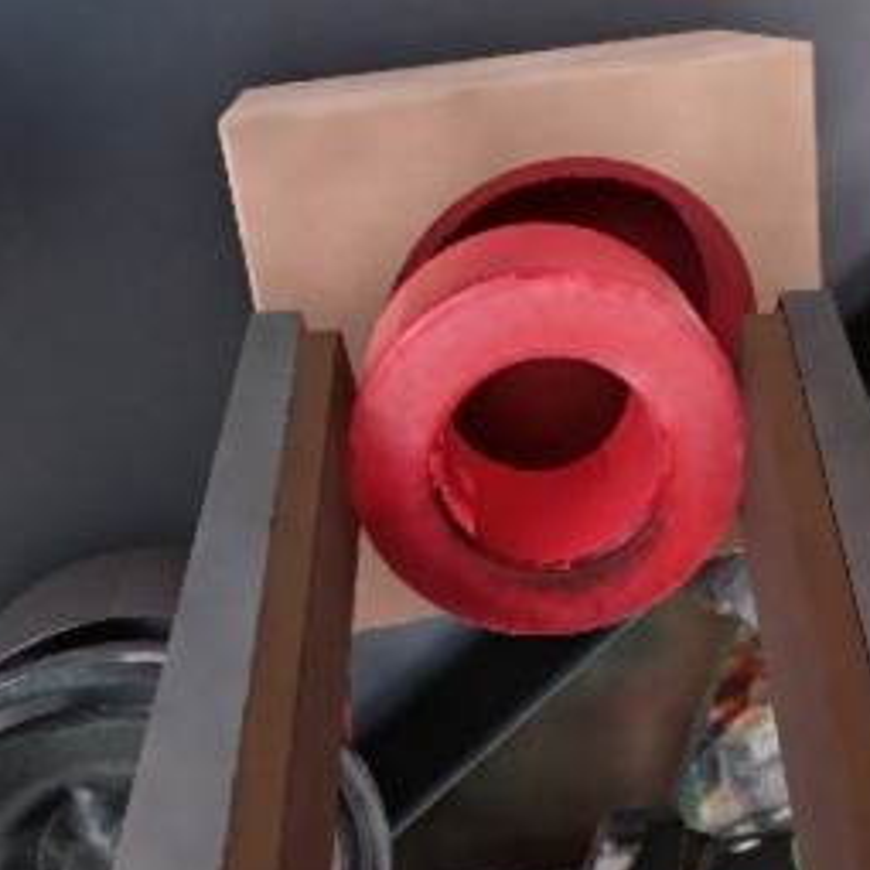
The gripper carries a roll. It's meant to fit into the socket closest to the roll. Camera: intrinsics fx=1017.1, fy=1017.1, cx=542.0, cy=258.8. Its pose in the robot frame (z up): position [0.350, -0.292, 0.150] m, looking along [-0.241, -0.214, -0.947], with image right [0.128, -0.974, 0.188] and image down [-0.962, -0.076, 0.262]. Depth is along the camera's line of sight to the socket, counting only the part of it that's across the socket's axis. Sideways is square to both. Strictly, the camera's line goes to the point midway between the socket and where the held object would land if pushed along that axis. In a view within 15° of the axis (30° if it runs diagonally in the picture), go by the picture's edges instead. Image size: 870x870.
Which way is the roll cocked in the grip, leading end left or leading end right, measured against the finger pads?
left
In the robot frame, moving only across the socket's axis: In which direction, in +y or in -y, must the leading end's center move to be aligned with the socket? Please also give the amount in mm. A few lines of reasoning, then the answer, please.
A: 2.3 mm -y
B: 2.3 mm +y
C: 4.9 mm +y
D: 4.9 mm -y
Move right ≈ 4.9 mm, along [0.57, -0.82, 0.00]
Move away from the camera ≈ 1.6 mm, along [-0.82, -0.57, 0.00]
y: 4.9 × -0.82 + 1.6 × -0.57 = -4.9 mm
Answer: D
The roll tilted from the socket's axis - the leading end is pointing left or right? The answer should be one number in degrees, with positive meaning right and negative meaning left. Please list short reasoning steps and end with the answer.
Leading end at (537, 386)
10 mm back along its center line: (546, 434)
If it were straight, that would be at (559, 433)
The difference has a component of 12.7 px left
At about 12.36 px/mm, that's 12.7 / 12.36 = 1.0 mm
Its back end leans asin(1.0 / 10) = 6° that way, so its leading end points right
Answer: 6
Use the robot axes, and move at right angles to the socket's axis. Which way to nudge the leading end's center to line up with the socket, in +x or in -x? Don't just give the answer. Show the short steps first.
Move right ≈ 4.9 mm, along [0.57, -0.82, 0.00]
Move away from the camera ≈ 1.6 mm, along [-0.82, -0.57, 0.00]
x: 4.9 × 0.57 + 1.6 × -0.82 = 1.5 mm
Answer: +x
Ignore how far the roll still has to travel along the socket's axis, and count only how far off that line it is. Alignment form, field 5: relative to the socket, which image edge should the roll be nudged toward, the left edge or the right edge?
Right edge
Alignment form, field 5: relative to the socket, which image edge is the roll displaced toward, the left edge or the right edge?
Left edge
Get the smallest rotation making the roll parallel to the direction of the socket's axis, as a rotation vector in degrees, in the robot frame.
[6, 1, 0]
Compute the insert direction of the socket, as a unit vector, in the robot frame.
[0.00, 0.00, -1.00]
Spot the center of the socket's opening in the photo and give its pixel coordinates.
(575, 347)
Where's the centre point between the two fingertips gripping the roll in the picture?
(543, 371)
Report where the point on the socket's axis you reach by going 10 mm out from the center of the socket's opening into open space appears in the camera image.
(599, 386)
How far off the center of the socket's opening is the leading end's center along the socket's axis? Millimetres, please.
7.0 mm
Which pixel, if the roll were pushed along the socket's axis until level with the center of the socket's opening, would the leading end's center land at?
(524, 358)
